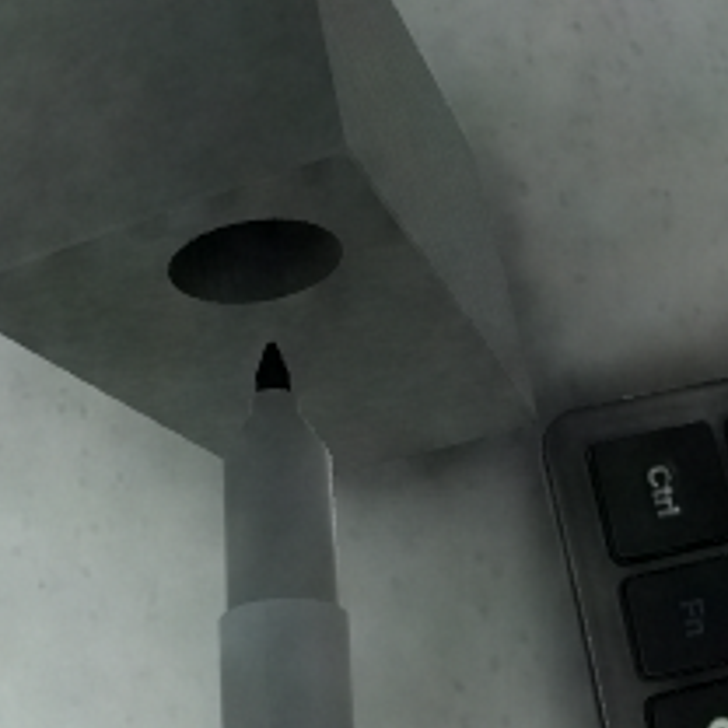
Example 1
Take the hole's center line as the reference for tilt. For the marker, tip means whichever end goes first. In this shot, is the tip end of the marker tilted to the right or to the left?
It's tilted to the right.

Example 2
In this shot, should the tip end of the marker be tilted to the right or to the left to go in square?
It should be tilted to the left.

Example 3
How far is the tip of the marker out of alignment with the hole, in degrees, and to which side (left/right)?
5 degrees, right

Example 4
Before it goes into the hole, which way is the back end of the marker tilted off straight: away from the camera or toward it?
The back end is tilted 9° toward the camera.

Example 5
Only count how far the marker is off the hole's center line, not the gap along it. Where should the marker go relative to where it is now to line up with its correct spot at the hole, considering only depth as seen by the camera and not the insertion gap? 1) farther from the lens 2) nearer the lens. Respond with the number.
2
